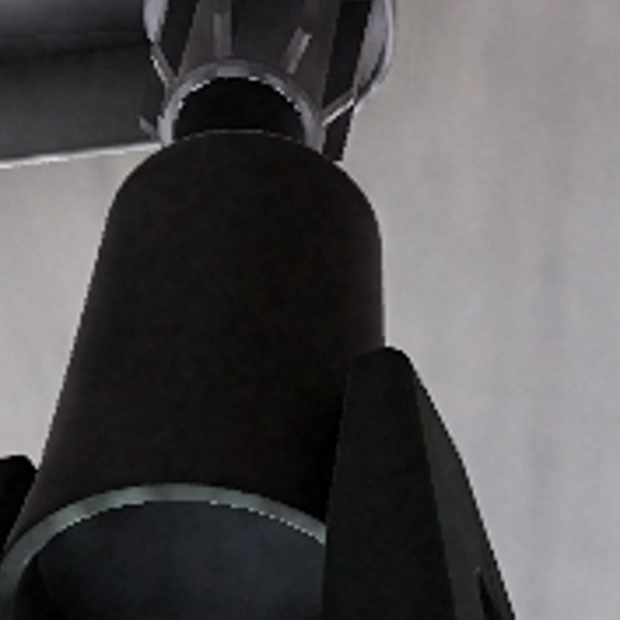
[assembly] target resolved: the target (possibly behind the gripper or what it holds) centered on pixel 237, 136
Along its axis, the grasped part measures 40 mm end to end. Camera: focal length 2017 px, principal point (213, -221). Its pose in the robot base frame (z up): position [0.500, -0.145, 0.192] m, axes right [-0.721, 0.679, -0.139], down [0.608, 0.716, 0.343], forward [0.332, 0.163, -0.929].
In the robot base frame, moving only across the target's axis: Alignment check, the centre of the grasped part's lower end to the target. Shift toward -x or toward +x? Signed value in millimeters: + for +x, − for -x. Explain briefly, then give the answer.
Move to the right ≈ -2.4 mm, along [-0.58, 0.81, 0.00]
Move further from the camera ≈ -3.6 mm, along [0.81, 0.58, 0.00]
x: -2.4 × -0.58 + -3.6 × 0.81 = -1.5 mm
Answer: -1.5

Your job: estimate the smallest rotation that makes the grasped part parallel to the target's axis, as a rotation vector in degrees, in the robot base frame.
[7, -3, 0]

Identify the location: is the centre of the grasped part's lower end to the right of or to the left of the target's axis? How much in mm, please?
2.4 mm right

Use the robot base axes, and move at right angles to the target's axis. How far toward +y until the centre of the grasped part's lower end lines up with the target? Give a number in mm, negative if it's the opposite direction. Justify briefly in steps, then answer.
Move to the right ≈ -2.4 mm, along [-0.58, 0.81, 0.00]
Move further from the camera ≈ -3.6 mm, along [0.81, 0.58, 0.00]
y: -2.4 × 0.81 + -3.6 × 0.58 = -4.0 mm
Answer: -4.0

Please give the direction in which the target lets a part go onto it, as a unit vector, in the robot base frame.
[0.00, 0.00, -1.00]

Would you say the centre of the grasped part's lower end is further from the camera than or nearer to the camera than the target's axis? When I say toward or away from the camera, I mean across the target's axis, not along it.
Further

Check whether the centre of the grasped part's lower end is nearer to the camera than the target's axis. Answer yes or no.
No

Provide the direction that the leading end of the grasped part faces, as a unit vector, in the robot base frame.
[-0.06, -0.13, -0.99]

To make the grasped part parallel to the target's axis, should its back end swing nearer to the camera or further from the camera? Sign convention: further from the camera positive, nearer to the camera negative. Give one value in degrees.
-7

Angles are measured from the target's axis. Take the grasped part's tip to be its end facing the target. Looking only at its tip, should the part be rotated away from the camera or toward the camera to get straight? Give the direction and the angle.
Away from the camera, 7°

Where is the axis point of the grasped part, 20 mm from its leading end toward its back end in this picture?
(223, 411)

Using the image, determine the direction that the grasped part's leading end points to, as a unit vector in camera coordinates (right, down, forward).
[0.09, -0.47, 0.88]

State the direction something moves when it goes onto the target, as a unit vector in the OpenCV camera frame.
[0.14, -0.34, 0.93]

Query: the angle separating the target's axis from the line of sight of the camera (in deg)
31

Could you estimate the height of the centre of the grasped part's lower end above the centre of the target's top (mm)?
8.2

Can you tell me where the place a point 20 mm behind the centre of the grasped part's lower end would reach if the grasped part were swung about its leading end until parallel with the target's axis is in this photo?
(210, 382)

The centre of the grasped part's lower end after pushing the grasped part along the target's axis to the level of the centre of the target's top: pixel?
(256, 179)
